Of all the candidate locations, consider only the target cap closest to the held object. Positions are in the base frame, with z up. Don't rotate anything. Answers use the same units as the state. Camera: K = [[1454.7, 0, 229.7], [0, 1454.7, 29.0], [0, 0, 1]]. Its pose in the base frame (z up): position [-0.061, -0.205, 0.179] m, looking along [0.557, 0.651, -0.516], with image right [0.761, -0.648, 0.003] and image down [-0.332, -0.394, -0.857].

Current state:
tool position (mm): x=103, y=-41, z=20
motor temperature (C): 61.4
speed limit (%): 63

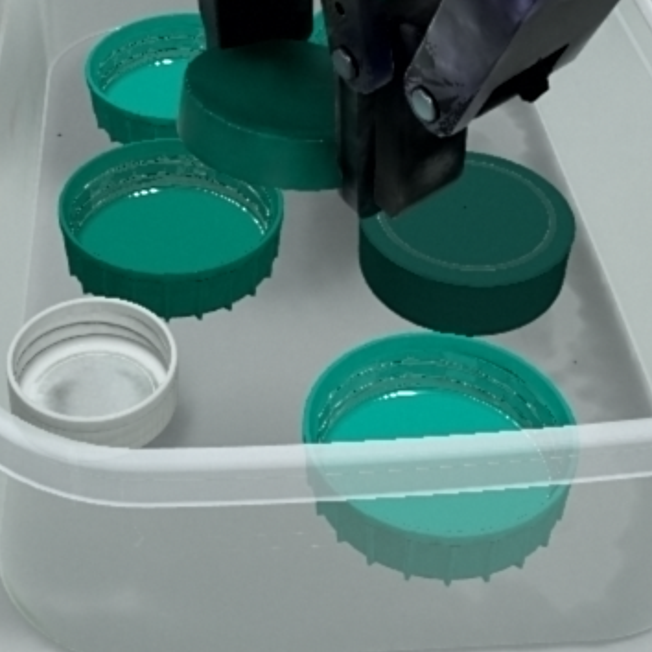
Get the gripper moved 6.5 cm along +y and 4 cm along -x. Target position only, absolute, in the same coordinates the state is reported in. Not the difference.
x=63, y=24, z=20
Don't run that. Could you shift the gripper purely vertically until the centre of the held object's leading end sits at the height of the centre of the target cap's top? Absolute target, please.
x=103, y=-41, z=16
